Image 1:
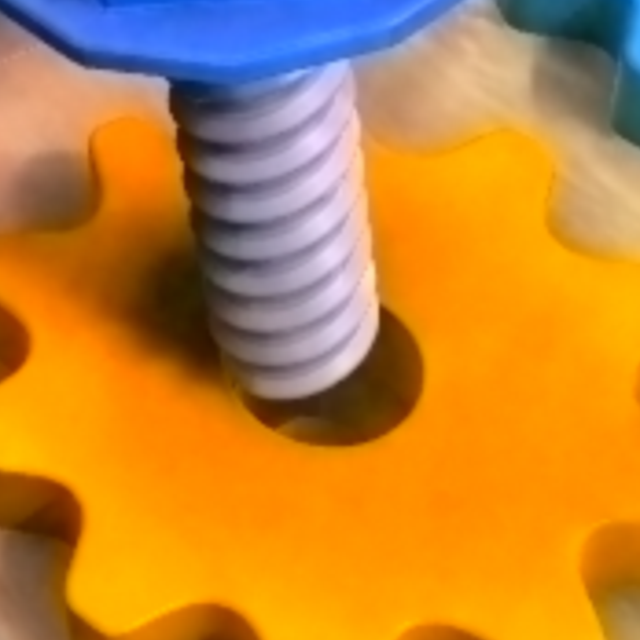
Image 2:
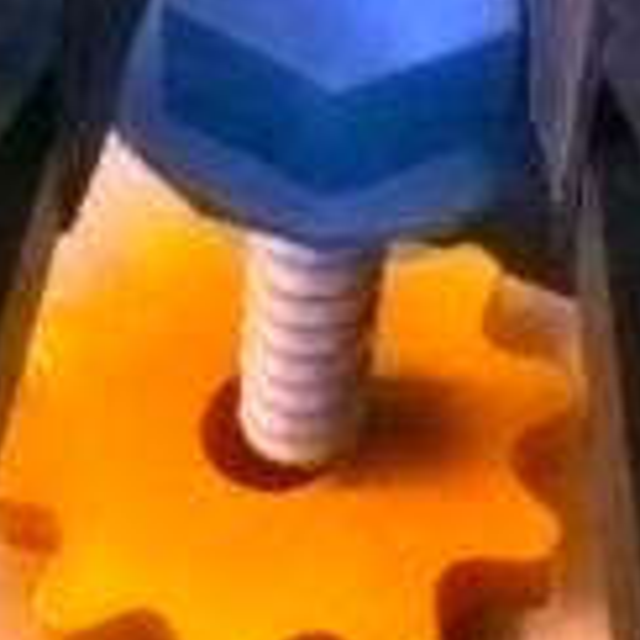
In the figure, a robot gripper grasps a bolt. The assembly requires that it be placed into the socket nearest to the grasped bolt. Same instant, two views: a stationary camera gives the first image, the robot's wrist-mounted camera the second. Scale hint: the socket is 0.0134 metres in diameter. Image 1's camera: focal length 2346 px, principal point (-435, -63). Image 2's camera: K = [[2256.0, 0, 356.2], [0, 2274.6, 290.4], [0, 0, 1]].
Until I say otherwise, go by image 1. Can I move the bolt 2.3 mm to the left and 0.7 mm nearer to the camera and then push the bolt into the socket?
No. That move goes the wrong way. Swing the bolt's tail end 6° to the right and 3° nearer to the camera, pivoting on its lower end. Shift the bolt 2.3 mm to the right and 0.7 mm nearer to the camera. Then push it straight in.
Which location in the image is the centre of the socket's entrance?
(323, 364)
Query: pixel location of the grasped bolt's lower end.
(292, 345)
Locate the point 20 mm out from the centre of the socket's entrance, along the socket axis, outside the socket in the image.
(335, 202)
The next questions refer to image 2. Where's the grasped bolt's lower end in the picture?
(302, 416)
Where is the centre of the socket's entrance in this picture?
(276, 425)
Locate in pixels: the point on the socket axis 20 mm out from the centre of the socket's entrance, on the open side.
(257, 291)
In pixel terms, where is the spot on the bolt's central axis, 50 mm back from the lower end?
(338, 27)
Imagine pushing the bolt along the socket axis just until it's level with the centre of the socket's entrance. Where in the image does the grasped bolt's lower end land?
(303, 422)
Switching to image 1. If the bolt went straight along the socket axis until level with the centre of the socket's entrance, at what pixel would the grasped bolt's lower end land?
(291, 353)
